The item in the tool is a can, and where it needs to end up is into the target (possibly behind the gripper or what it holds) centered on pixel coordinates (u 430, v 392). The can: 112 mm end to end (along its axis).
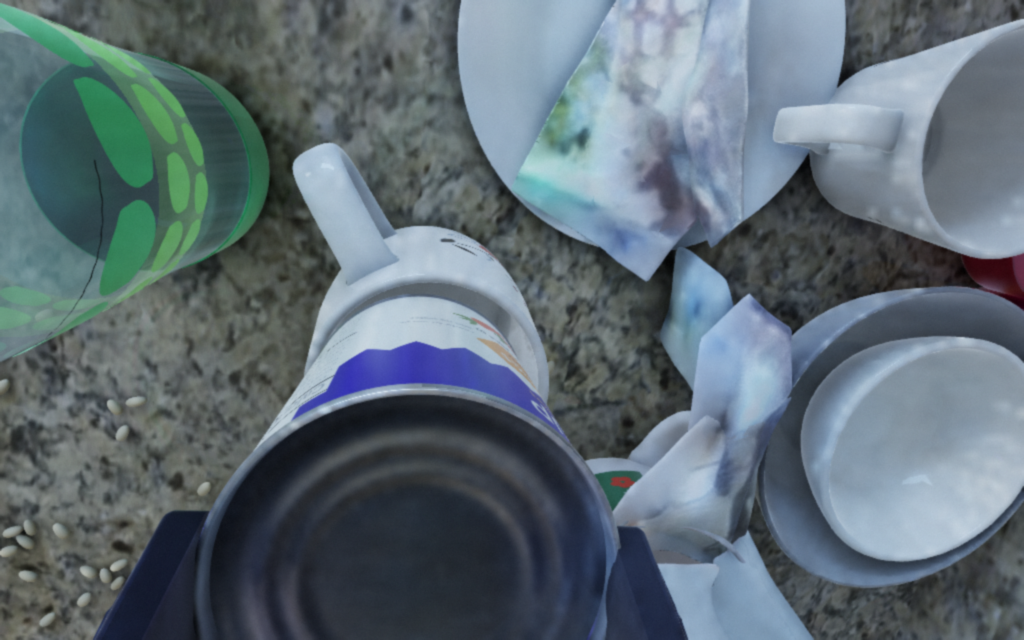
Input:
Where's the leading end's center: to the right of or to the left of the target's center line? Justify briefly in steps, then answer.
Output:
Leading end at [419, 398], target at [430, 392]
Gap along the axis ≈ 5.7 mm
Pushed straight in, it lands at [419, 392]
Its miss has a component of 11.0 px to the left
Scale that way ≈ 2.79 px/mm
Offset = 11.0 / 2.79 = 3.9 mm
So: Left
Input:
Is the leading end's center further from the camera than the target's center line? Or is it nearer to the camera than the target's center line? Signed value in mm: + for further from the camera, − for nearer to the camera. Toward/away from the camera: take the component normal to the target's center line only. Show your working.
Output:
Leading end at [419, 398], target at [430, 392]
Gap along the axis ≈ 5.7 mm
Pushed straight in, it lands at [419, 392]
Its miss has a component of 0.7 px nearer to the camera
Scale that way ≈ 2.56 px/mm
Offset = 0.7 / 2.56 = 0.3 mm
So: -0.3
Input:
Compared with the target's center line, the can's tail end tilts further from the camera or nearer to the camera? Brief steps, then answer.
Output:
Leading end at [419, 398]
50 mm back along its center line: [418, 454]
If it were straight, that would be at [421, 471]
The difference has a component of 16.7 px nearer to the camera
At about 3.25 px/mm, that's 16.7 / 3.25 = 5.1 mm
Its tail end leans asin(5.1 / 50) = 6° that way, so its leading end points further from the camera
So: Nearer
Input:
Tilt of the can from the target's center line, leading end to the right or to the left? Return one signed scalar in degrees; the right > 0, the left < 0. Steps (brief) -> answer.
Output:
Leading end at [419, 398]
50 mm back along its center line: [418, 454]
If it were straight, that would be at [421, 471]
The difference has a component of 2.0 px to the left
At about 3.68 px/mm, that's 2.0 / 3.68 = 0.5 mm
Its tail end leans asin(0.5 / 50) = 1° that way, so its leading end points to the right
So: +1
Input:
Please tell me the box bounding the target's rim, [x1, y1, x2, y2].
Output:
[312, 282, 541, 490]
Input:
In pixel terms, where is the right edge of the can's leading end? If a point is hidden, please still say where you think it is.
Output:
[524, 391]
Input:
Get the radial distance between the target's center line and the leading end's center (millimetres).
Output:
3.9
